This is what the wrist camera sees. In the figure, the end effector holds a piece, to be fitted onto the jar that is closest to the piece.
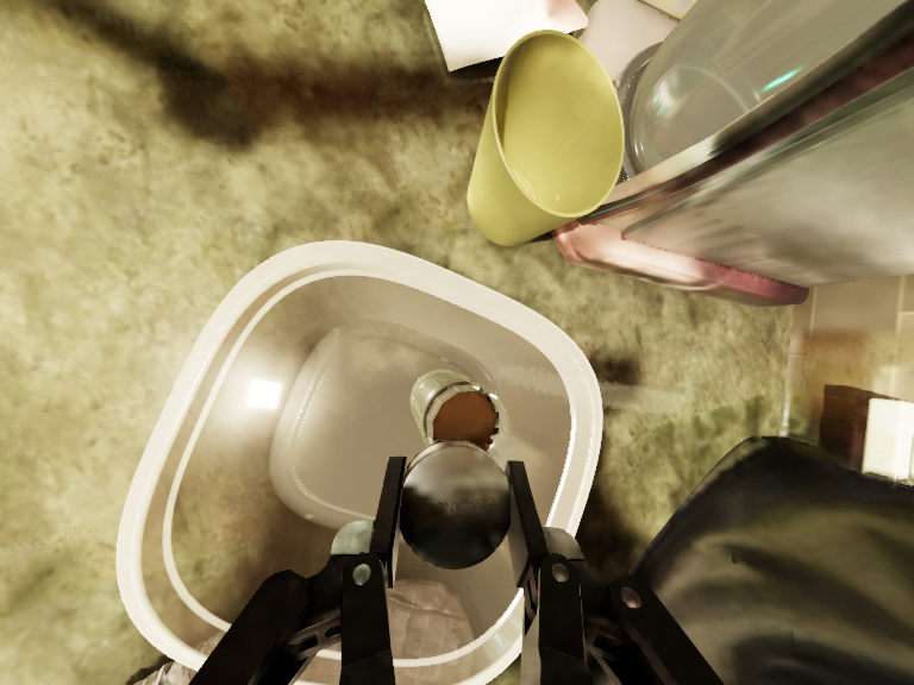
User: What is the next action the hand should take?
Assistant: Tilt the piece's tail end 8 degrees right and 10 degrees down in the image, pivoting on its leading end. Move the piece 9.8 mm right and 24.6 mm up in the image. Then push it straight on.

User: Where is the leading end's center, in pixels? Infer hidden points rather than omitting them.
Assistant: (453, 494)

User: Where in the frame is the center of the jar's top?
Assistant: (470, 429)

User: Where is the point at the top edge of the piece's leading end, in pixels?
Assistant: (452, 438)

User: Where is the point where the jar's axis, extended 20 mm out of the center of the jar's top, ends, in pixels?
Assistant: (484, 442)

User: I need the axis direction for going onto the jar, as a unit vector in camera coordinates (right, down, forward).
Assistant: [-0.22, 0.01, 0.98]

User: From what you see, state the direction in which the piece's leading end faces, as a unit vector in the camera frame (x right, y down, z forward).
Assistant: [-0.08, 0.17, 0.98]

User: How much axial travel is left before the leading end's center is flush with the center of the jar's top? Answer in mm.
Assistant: 7.6 mm

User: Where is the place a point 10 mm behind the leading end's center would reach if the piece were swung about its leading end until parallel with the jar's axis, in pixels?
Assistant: (458, 506)

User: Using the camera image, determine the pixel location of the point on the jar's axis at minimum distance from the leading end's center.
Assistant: (475, 433)

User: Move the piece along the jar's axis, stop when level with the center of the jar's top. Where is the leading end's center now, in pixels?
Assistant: (449, 486)
